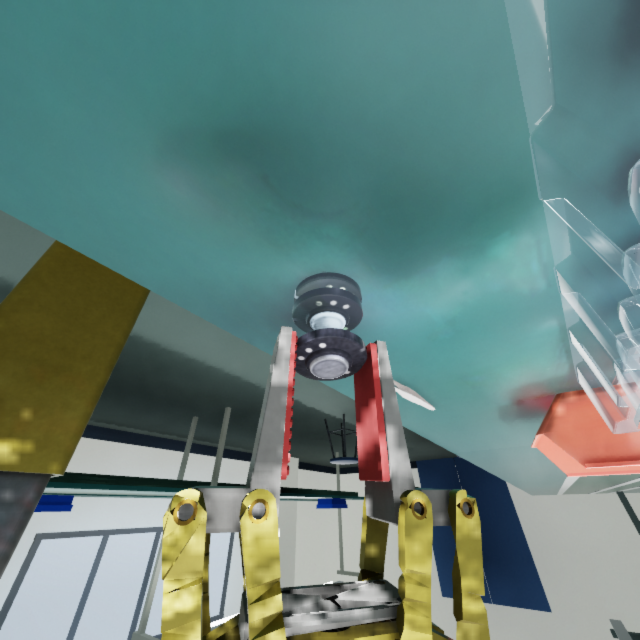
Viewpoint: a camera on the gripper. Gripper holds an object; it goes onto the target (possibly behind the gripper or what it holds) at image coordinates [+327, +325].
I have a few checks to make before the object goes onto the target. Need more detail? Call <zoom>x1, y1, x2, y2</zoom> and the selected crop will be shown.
<zoom>280, 310, 380, 410</zoom>
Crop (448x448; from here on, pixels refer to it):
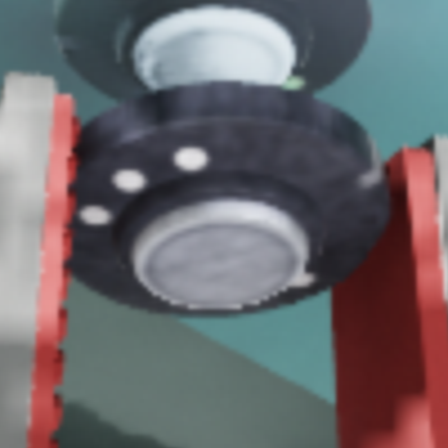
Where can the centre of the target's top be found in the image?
(213, 69)
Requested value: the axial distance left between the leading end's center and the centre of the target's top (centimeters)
1.4 cm
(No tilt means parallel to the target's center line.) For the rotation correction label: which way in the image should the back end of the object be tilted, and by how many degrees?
Left, 2°
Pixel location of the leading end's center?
(215, 189)
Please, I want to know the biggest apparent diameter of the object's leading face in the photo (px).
337 px
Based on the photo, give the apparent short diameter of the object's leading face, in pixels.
200 px
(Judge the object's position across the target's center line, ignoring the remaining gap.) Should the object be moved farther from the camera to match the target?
No
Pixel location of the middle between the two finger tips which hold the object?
(216, 175)
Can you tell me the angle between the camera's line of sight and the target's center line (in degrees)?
56°
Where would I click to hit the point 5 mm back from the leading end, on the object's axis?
(218, 228)
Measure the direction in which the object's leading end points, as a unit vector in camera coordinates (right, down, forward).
[-0.03, -0.73, 0.68]
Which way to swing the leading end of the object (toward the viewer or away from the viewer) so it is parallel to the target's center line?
toward
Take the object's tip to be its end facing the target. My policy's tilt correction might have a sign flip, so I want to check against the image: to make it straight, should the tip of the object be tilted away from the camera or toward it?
The tip should be tilted toward the camera.
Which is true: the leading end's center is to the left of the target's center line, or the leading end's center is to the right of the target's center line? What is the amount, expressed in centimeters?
0.0 cm
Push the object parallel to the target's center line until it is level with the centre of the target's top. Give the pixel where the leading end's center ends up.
(212, 84)
